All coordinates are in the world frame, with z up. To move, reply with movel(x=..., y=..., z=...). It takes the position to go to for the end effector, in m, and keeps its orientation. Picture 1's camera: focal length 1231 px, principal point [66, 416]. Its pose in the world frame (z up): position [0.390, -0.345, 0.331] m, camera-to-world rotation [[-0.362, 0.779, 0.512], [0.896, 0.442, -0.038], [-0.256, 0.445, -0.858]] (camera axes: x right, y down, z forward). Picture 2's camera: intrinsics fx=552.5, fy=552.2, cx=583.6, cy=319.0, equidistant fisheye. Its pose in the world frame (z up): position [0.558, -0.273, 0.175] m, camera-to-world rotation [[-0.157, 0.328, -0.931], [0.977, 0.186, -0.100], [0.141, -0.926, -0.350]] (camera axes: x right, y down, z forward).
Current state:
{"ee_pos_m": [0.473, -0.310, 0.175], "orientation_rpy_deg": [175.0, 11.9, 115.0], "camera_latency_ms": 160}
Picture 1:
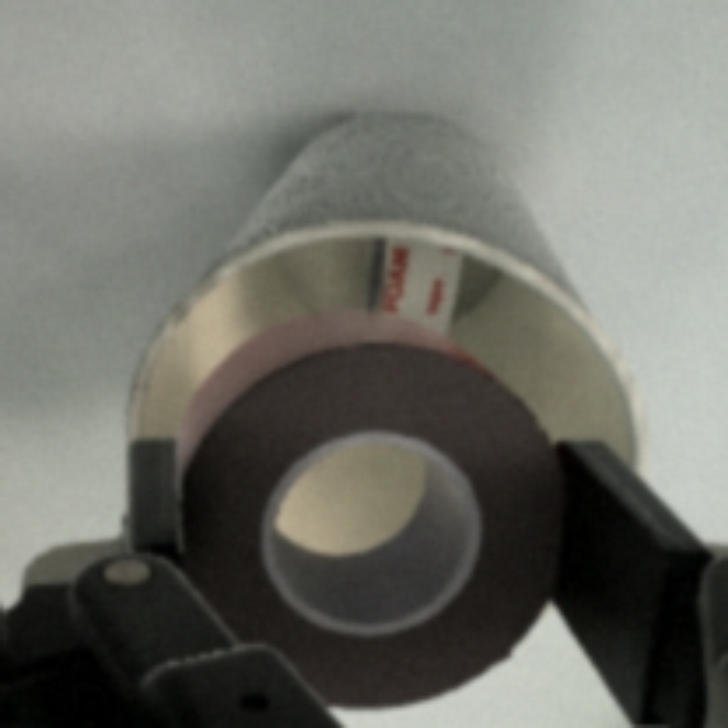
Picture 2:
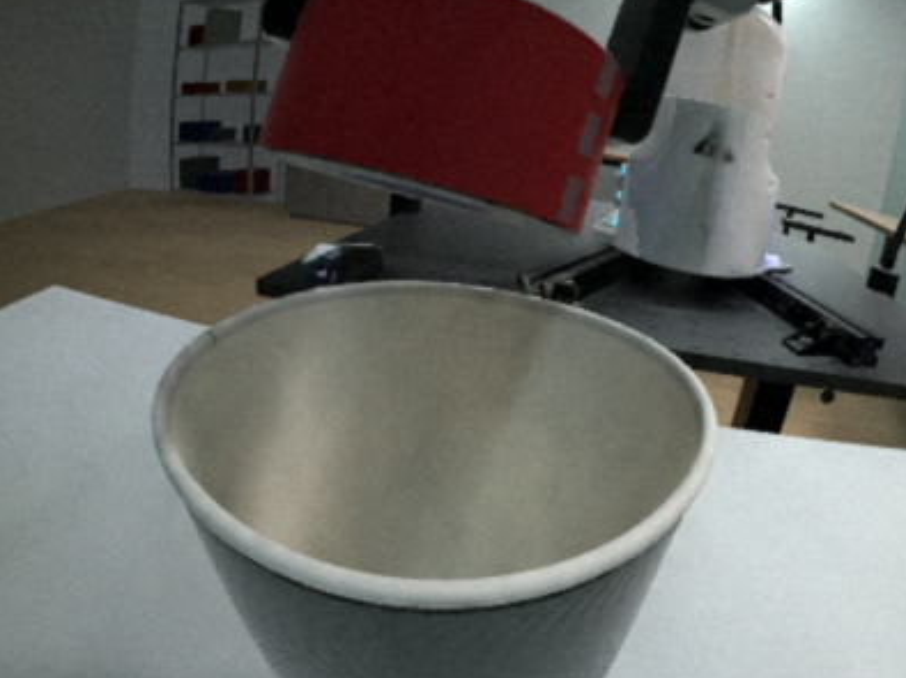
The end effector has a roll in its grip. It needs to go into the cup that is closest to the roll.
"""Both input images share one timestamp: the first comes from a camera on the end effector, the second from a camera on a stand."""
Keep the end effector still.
movel(x=0.473, y=-0.310, z=0.175)

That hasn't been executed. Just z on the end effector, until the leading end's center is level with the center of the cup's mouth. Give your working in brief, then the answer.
Now at [0.473, -0.310, 0.175]
Move by [0.000, 0.000, -0.026]
x: 0.473 + 0.000 = 0.473
y: -0.310 + 0.000 = -0.310
z: 0.175 - 0.026 = 0.149
=> movel(x=0.473, y=-0.310, z=0.149)
